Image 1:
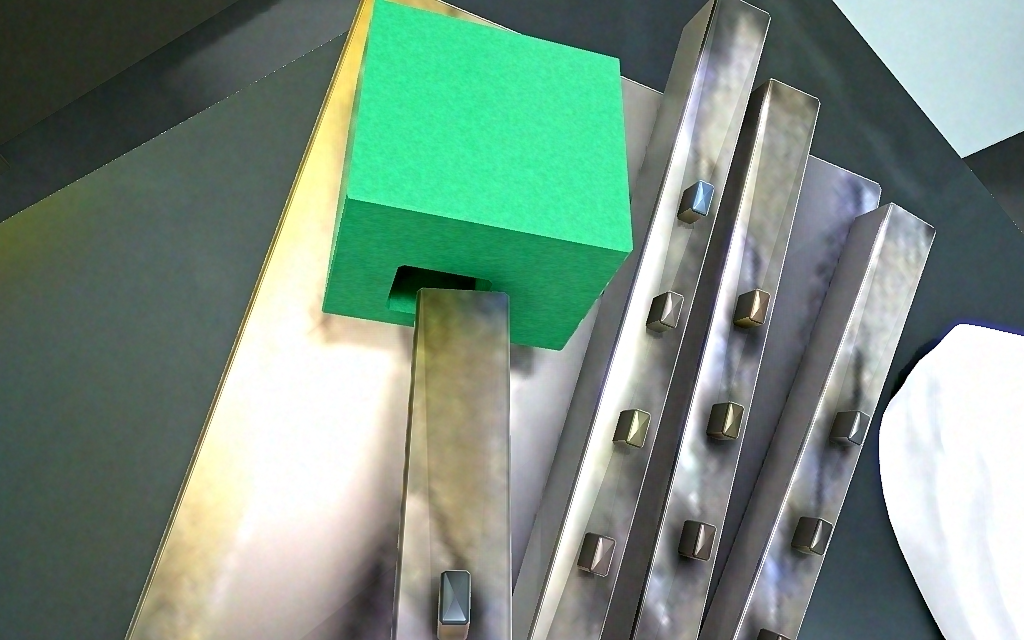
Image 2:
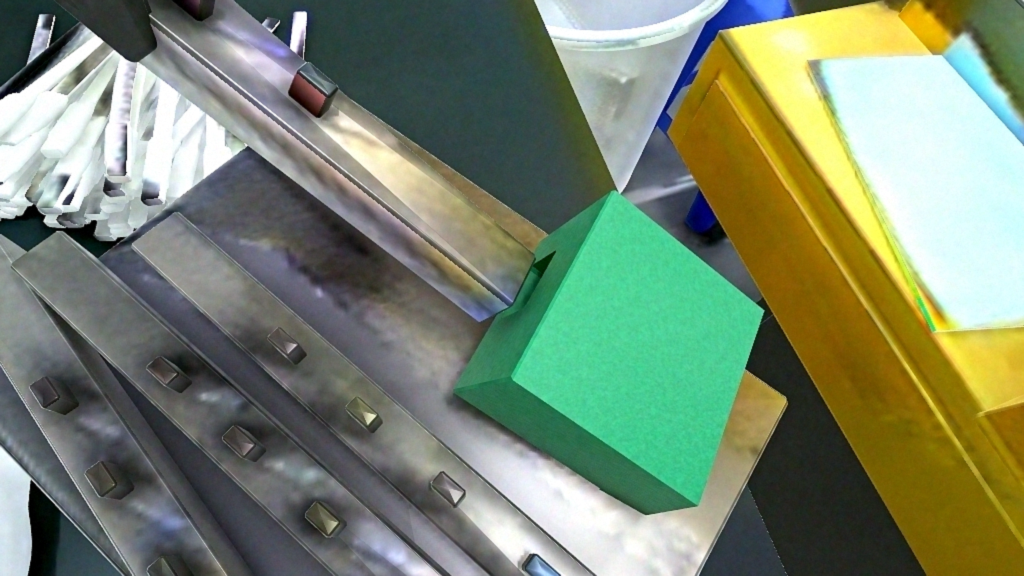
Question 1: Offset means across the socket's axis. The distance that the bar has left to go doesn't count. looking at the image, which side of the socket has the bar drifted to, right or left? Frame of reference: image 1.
right

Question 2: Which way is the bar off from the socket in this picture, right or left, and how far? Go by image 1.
Right, 5.0 mm

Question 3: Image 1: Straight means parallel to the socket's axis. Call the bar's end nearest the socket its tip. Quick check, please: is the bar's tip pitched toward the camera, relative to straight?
No

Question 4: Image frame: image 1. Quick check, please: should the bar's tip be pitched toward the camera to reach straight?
Yes

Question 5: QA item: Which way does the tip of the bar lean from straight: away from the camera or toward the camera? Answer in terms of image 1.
The tip leans 6° away from the camera.

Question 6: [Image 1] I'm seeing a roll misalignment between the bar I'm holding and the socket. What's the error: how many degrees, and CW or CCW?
11° CCW

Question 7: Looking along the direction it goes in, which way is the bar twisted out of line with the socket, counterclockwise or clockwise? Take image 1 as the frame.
It's twisted 11° counterclockwise out of line.
